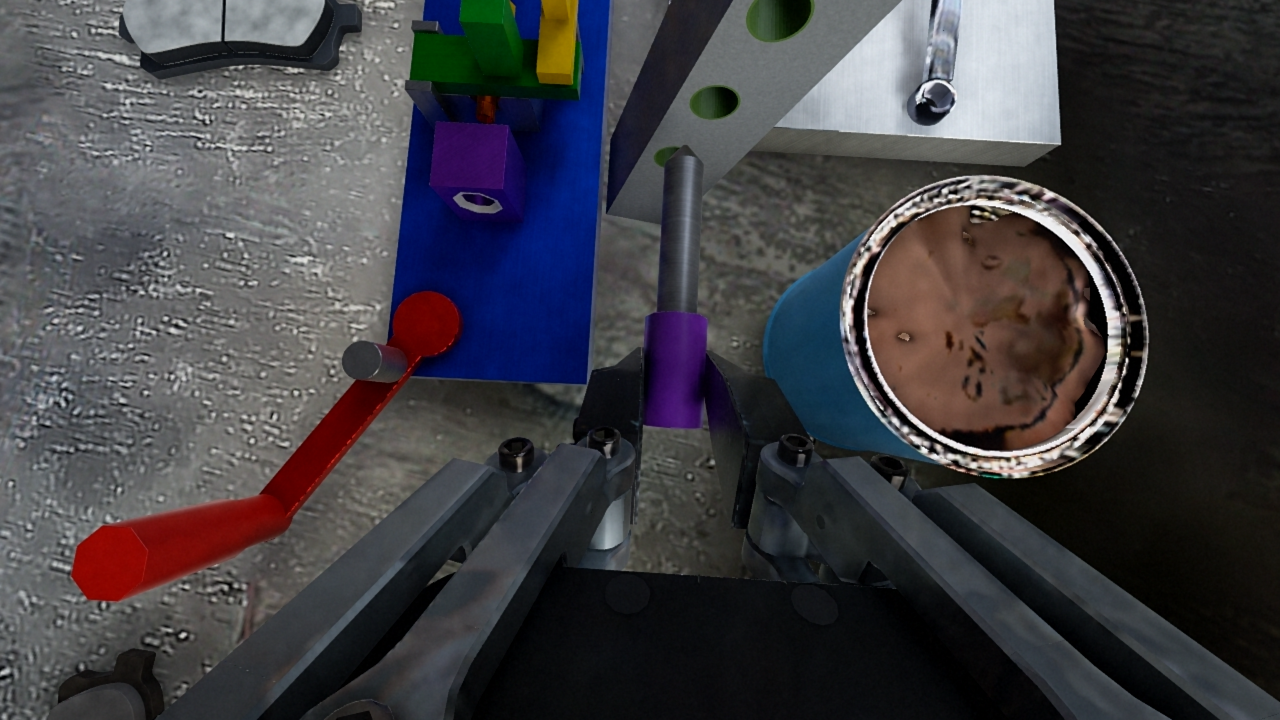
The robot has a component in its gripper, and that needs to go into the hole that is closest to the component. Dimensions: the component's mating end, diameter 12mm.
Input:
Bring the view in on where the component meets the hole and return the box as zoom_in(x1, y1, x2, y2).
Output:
zoom_in(520, 50, 810, 340)
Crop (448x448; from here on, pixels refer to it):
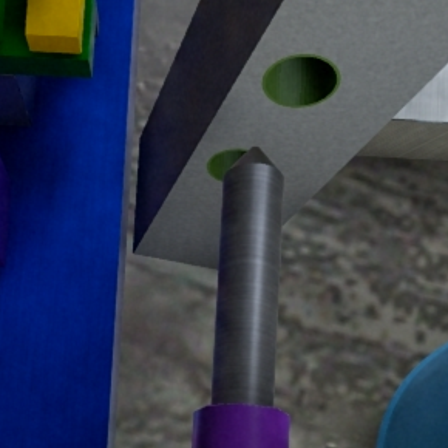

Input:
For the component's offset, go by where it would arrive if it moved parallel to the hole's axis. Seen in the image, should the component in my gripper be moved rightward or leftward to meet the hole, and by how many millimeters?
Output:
Rightward, 8.6 mm

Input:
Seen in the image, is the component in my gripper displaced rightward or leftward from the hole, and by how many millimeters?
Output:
Leftward, 8.6 mm

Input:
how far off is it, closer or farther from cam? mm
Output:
closer, 4.3 mm
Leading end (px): (255, 149)
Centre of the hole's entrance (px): (300, 82)
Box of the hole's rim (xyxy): [265, 56, 337, 105]
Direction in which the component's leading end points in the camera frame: [0.06, -0.99, 0.09]
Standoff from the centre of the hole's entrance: 17.1 mm
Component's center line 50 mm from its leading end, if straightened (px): (244, 396)
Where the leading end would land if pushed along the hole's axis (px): (258, 69)
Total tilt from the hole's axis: 1°
